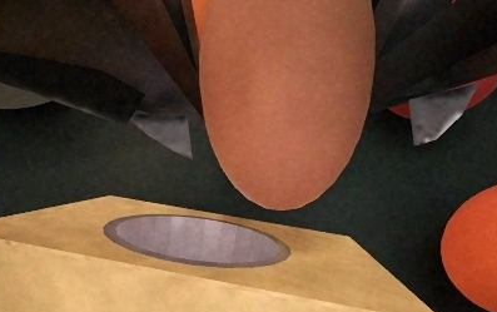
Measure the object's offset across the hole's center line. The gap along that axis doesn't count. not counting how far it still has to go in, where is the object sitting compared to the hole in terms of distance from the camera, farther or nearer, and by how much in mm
farther, 2.4 mm

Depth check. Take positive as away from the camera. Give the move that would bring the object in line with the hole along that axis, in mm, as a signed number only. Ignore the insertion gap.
-2.4

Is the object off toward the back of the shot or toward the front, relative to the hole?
Toward the back

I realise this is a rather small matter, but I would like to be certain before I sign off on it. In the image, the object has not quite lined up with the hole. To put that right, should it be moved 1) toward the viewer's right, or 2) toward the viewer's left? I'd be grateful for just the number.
2

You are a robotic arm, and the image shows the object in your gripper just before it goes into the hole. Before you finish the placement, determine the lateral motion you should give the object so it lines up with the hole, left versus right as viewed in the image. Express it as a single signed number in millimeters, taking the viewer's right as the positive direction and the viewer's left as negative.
-21.4 mm

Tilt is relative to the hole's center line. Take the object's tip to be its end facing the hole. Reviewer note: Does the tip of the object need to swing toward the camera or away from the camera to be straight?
The tip needs to swing 2° away from the camera.

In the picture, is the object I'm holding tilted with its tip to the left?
No
